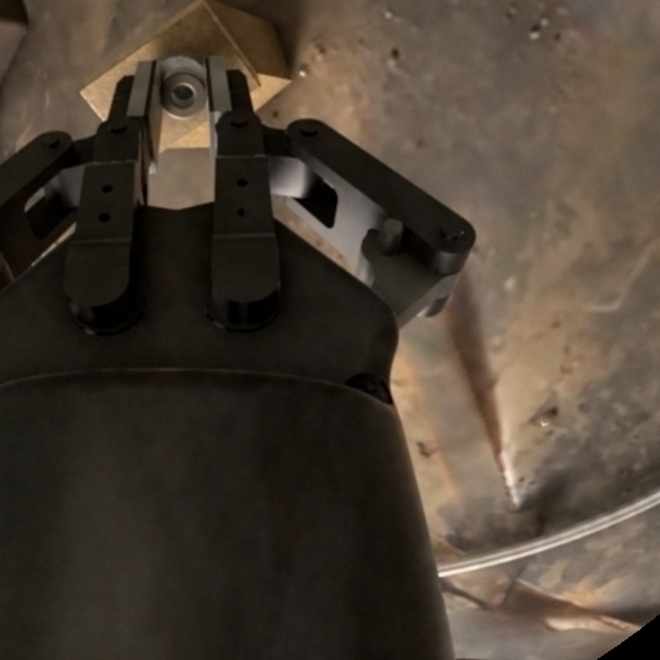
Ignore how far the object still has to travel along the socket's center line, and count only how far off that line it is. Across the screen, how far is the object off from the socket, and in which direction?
1.6 mm to the right

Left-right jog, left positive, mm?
1.6 mm

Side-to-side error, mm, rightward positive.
1.6 mm

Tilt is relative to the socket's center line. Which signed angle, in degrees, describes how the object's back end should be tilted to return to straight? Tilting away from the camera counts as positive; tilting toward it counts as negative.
+7°

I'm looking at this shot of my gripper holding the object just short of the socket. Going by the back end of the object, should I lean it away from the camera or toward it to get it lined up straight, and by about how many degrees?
Away from the camera, 7°
